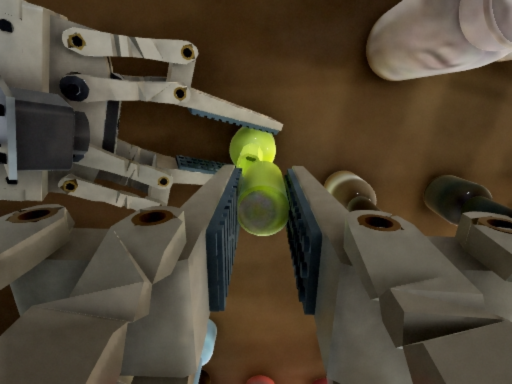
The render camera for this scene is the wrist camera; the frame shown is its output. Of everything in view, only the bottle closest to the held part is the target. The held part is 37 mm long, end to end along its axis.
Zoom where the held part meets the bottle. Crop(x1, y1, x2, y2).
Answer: crop(210, 120, 320, 230)
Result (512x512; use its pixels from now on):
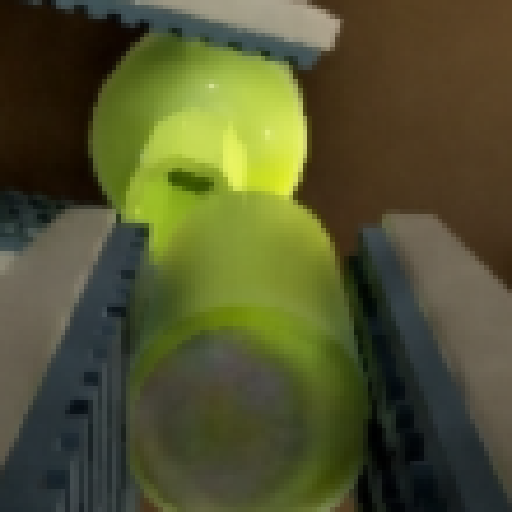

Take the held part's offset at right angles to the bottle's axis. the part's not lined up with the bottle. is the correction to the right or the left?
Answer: to the left

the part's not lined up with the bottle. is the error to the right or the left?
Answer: to the right

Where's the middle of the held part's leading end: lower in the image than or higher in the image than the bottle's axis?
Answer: lower

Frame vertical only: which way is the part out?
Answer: Toward the bottom

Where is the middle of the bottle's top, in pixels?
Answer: (181, 215)

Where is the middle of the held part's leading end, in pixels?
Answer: (249, 273)

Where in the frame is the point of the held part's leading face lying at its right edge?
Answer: (337, 274)

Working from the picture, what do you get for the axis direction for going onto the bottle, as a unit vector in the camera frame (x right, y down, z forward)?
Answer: [0.02, -0.32, 0.95]

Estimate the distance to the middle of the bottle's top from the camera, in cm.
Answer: 12.9 cm

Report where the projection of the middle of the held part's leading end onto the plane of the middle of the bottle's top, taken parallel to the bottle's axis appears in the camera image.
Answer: (248, 240)

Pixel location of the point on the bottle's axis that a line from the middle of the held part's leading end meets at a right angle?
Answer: (175, 246)
